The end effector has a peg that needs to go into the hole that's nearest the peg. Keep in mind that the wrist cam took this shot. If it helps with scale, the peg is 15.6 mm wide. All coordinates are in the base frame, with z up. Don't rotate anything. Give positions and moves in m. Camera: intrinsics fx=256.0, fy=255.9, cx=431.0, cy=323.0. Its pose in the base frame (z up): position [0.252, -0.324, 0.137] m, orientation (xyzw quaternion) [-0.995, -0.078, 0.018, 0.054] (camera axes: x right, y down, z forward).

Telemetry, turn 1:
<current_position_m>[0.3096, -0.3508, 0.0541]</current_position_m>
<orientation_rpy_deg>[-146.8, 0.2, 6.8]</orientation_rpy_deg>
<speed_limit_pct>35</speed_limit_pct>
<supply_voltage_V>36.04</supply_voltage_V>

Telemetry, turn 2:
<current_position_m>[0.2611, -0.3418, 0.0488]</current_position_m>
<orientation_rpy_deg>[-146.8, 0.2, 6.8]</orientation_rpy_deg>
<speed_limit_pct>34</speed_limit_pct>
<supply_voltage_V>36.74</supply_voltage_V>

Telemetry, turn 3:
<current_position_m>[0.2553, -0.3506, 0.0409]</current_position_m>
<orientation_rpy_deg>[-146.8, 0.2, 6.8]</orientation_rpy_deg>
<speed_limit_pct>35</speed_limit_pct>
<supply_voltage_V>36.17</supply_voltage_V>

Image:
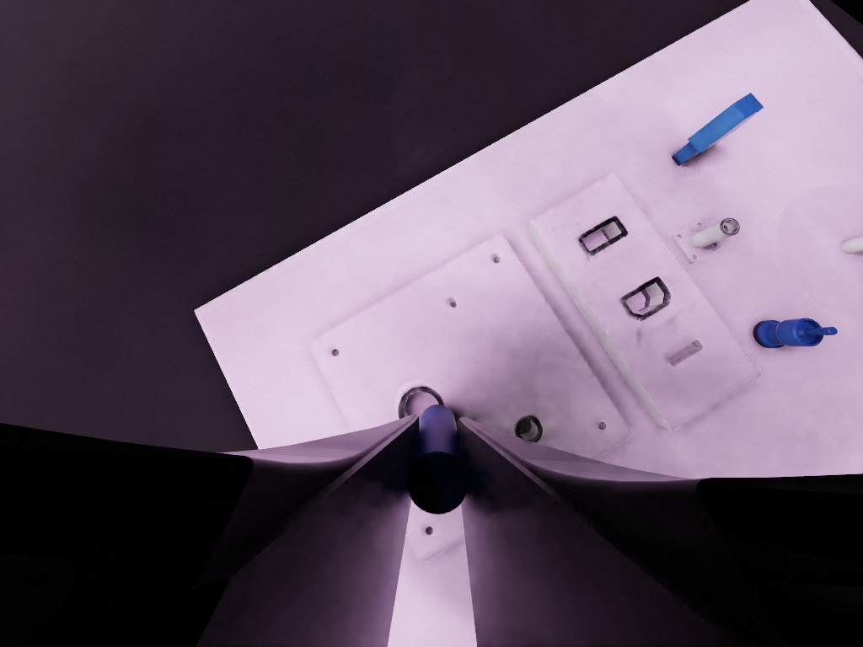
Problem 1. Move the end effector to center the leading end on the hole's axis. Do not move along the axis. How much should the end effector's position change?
[-0.0079, 0.0029, 0.0000]
